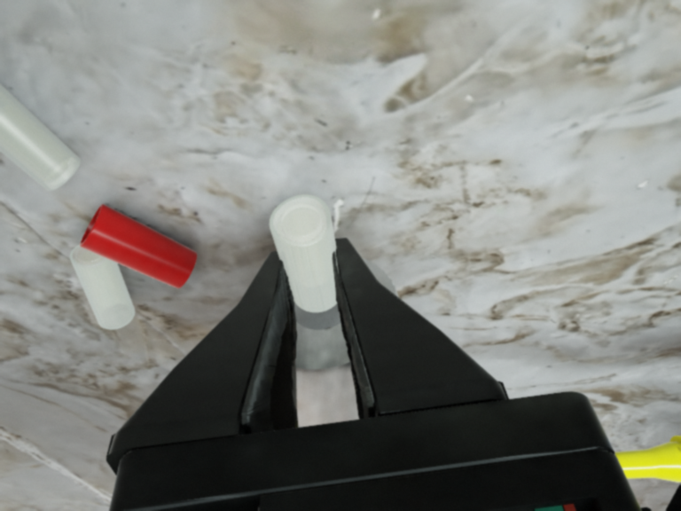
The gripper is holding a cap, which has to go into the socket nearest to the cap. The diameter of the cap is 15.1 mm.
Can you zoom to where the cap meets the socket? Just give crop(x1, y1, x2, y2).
crop(160, 140, 400, 380)
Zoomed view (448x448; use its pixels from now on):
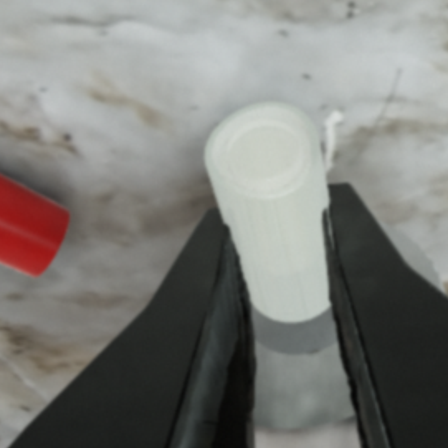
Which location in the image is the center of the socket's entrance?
(302, 309)
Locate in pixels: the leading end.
(293, 278)
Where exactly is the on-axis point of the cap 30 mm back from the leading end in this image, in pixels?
(269, 175)
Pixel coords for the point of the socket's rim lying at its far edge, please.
(293, 269)
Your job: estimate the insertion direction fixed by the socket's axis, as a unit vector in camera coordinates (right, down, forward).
[0.13, 0.71, 0.70]
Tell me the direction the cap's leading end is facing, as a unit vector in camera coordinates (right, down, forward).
[0.07, 0.50, 0.86]
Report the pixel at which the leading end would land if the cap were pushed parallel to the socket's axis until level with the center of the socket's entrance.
(301, 310)
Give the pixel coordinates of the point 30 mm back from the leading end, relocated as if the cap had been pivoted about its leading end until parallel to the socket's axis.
(259, 130)
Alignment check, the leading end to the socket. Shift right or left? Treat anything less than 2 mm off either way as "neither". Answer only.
neither
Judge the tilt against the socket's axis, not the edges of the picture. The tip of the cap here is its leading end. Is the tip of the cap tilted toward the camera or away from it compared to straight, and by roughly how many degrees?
Away from the camera, 16°
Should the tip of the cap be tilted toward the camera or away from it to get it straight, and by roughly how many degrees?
Toward the camera, 16°
